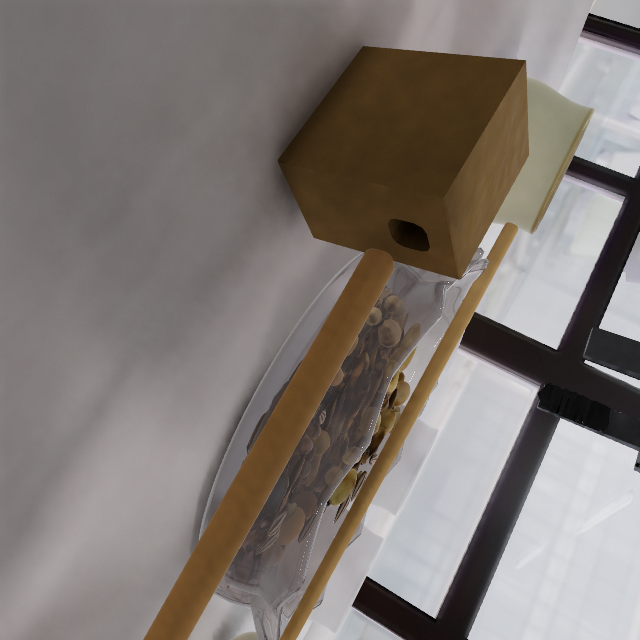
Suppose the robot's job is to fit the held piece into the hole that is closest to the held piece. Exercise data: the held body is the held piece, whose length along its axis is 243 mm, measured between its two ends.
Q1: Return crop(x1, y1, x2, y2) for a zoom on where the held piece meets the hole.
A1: crop(320, 180, 480, 340)
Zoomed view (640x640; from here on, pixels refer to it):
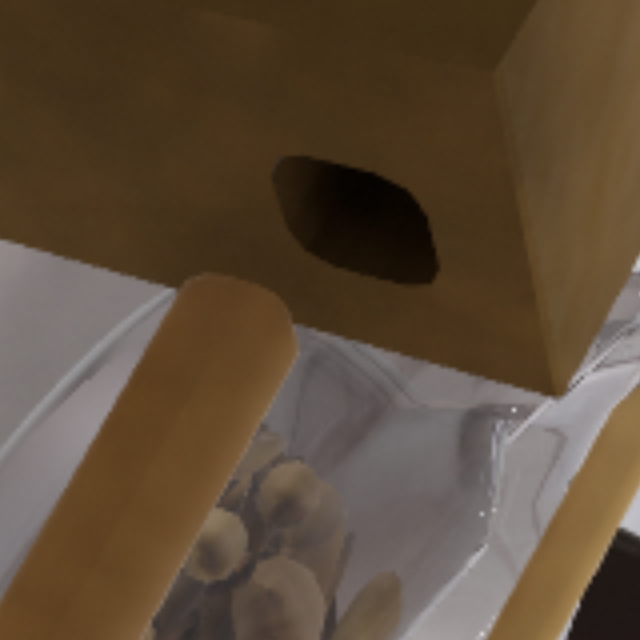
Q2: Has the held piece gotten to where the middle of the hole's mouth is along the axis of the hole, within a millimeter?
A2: No
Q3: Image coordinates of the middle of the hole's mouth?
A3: [354, 221]
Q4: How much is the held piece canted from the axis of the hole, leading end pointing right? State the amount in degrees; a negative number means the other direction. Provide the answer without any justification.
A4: -2
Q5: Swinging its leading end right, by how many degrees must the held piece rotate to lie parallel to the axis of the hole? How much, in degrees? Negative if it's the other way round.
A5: 2
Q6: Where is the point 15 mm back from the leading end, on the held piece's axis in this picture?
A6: [130, 516]
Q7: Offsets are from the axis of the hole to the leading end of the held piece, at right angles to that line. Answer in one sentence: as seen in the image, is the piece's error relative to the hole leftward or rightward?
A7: Its error is leftward.
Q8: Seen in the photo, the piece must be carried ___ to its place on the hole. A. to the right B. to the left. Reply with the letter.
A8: A
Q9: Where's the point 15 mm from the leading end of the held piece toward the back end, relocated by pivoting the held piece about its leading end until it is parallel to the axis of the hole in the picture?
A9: [123, 509]
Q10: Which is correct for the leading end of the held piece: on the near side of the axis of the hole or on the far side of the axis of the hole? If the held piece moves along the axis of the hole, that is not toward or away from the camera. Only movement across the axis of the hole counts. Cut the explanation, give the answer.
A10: Far side
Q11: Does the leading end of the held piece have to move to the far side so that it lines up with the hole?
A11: No
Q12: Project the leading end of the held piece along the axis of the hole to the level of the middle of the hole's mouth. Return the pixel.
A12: [306, 213]
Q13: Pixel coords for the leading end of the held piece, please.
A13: [248, 306]
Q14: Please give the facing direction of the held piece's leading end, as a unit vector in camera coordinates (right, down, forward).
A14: [0.48, -0.82, 0.31]
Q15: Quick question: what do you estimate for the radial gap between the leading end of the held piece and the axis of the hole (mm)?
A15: 3.3 mm
